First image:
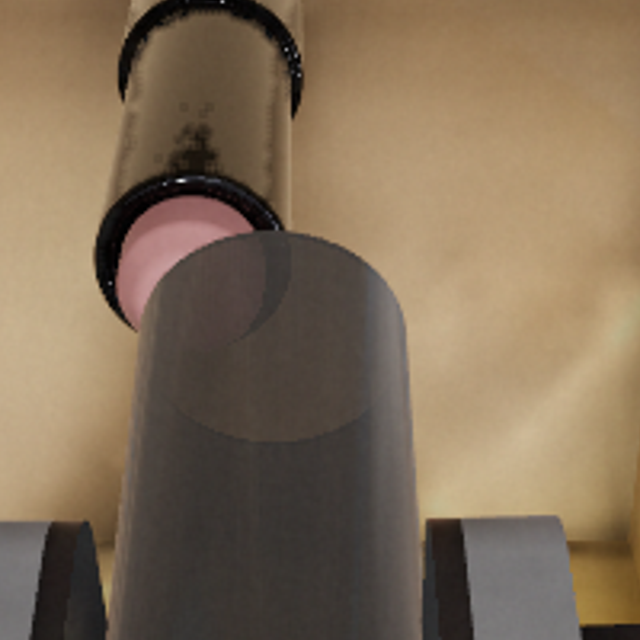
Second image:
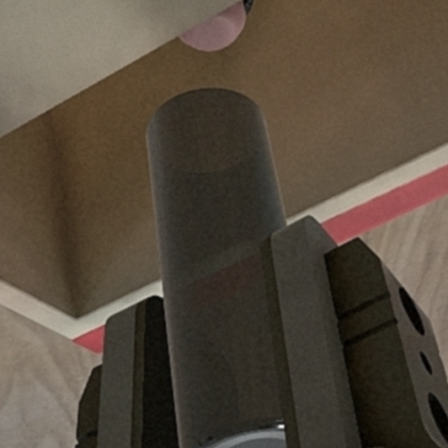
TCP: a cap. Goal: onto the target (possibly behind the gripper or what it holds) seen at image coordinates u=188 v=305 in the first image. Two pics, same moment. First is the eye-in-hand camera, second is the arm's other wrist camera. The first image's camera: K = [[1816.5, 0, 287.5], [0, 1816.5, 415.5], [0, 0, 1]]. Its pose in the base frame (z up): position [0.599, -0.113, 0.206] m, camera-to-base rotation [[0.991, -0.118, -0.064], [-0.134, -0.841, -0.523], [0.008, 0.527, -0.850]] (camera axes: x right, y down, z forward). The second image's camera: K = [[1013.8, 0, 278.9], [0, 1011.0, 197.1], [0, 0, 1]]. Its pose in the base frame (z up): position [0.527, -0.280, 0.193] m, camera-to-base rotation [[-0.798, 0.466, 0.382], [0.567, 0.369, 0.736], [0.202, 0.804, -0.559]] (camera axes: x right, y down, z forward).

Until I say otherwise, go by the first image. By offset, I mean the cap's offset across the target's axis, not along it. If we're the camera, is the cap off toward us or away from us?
toward us
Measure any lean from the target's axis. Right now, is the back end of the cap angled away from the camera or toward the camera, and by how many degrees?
Away from the camera, 7 degrees
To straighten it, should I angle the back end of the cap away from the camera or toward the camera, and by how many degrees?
Toward the camera, 7 degrees
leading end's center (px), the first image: [272, 342]
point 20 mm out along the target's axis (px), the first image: [177, 446]
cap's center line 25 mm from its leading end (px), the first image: [266, 596]
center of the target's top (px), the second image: [212, 34]
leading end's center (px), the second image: [206, 132]
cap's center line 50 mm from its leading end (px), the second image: [252, 417]
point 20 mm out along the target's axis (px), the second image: [235, 132]
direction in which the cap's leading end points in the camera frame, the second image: [-0.16, -0.74, 0.66]
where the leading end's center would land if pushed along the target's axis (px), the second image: [193, 67]
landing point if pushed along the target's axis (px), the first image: [272, 253]
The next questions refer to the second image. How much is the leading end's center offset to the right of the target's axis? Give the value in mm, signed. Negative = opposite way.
-4
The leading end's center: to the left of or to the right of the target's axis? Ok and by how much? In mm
left, 4 mm
